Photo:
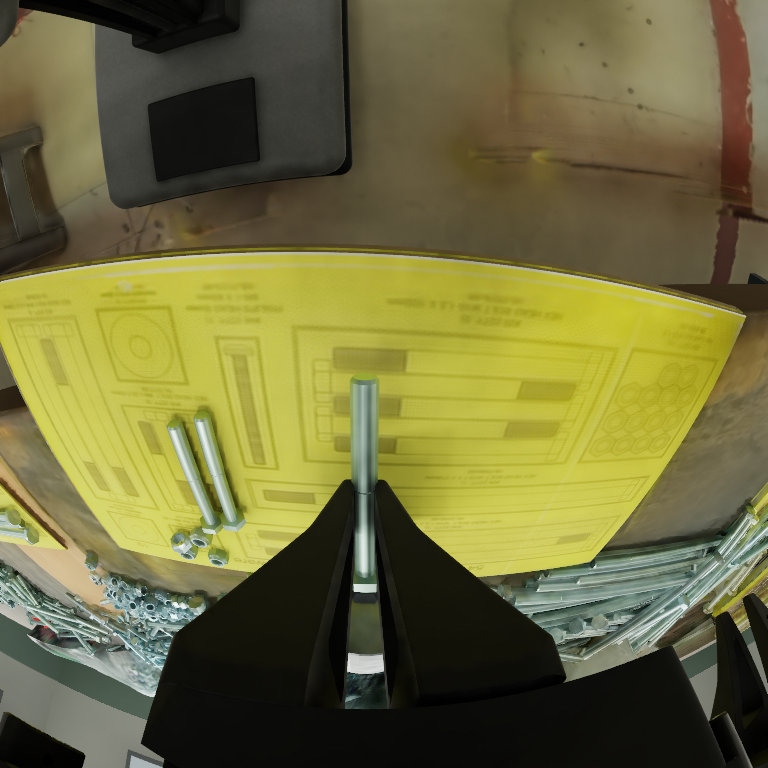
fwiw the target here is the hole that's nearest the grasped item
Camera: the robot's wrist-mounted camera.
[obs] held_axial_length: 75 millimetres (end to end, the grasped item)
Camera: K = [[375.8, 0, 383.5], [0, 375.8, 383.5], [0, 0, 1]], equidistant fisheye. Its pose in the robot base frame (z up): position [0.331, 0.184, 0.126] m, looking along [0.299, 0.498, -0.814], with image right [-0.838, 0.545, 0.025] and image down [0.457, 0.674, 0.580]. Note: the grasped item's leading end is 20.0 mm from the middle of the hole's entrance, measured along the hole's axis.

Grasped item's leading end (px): (365, 579)
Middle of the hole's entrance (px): (365, 588)
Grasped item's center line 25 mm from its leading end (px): (364, 529)
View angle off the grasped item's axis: 41 deg
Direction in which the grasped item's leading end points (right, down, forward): [-0.02, 0.94, 0.33]
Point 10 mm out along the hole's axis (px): (365, 578)
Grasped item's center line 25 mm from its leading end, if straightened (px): (366, 546)
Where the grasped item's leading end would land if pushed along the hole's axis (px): (364, 599)
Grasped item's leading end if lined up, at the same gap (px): (365, 566)
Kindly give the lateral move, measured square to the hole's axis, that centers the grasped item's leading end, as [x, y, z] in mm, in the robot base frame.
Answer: [-0.1, 0.1, -5.4]
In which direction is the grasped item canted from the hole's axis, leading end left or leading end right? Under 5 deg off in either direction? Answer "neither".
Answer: neither
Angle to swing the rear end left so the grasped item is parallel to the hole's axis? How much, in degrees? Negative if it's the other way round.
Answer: -2
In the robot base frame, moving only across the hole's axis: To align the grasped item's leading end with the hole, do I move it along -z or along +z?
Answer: -z
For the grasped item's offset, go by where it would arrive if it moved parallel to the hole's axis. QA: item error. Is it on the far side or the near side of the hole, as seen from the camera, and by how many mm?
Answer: Near side, 5 mm
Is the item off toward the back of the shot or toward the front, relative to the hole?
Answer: Toward the front
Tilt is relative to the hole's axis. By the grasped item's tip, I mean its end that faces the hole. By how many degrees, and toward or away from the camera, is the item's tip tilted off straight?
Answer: 16 degrees, toward the camera.
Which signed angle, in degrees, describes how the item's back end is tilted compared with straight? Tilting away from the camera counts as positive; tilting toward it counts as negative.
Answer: +16°
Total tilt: 16 deg
